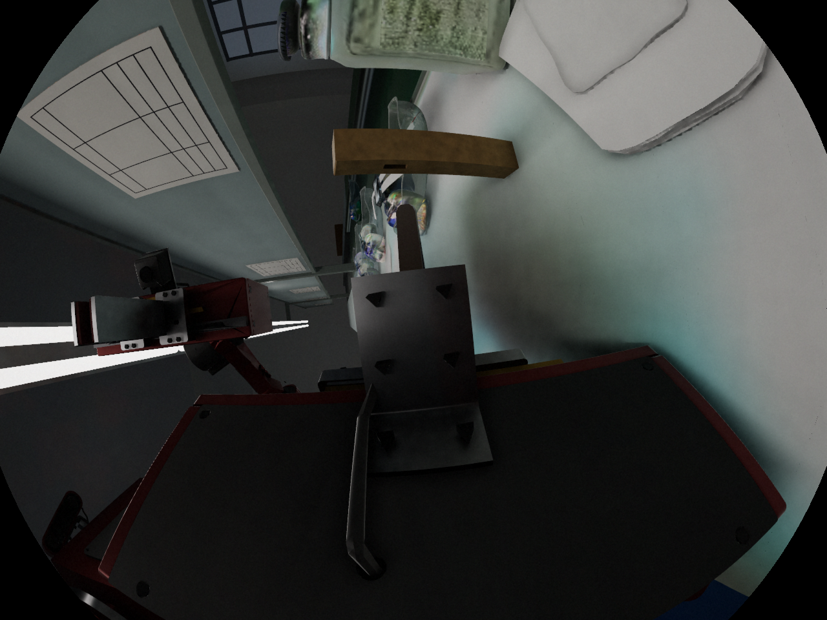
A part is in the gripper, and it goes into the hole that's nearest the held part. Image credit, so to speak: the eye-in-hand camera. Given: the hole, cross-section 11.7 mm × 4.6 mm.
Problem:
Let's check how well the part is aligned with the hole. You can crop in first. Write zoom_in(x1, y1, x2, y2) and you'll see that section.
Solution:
zoom_in(350, 140, 490, 280)
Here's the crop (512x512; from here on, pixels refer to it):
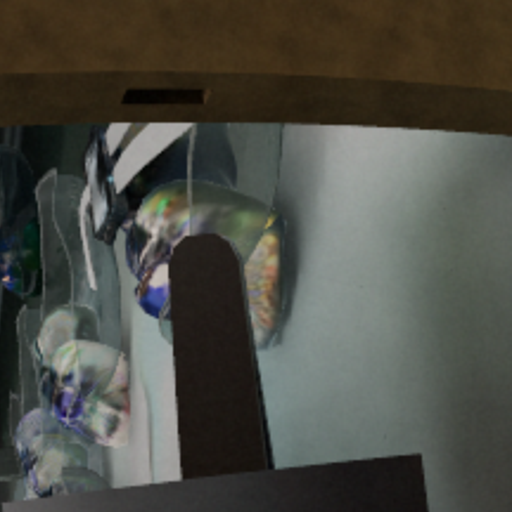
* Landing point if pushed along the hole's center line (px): x=186, y=120
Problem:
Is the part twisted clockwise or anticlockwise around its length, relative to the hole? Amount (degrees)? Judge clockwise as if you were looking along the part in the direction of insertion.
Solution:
31° anticlockwise
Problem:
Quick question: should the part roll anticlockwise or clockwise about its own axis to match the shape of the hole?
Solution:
Clockwise
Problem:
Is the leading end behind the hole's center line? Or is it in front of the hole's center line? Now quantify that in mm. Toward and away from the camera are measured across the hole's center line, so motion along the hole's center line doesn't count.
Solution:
8.3 mm behind
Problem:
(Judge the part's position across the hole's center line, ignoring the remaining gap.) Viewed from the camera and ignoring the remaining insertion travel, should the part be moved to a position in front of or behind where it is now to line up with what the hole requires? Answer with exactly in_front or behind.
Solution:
in_front
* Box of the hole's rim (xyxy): [119, 88, 213, 104]
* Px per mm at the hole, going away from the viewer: 3.3
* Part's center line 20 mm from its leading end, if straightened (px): x=222, y=375
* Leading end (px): x=202, y=234
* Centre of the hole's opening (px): x=166, y=96
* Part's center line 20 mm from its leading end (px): x=219, y=379
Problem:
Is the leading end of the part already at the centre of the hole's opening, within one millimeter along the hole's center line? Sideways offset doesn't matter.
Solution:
No
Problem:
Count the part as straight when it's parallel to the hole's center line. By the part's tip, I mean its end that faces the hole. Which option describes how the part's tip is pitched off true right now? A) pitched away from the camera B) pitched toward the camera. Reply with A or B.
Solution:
B
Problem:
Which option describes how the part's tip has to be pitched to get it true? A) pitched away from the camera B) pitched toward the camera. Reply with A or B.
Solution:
A
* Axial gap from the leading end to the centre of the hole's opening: 17.5 mm
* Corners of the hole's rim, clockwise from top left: x=127, y=88, x=213, y=89, x=204, y=104, x=119, y=104
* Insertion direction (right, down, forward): [-0.13, -0.99, 0.00]
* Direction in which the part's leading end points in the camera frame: [-0.11, -0.95, -0.29]
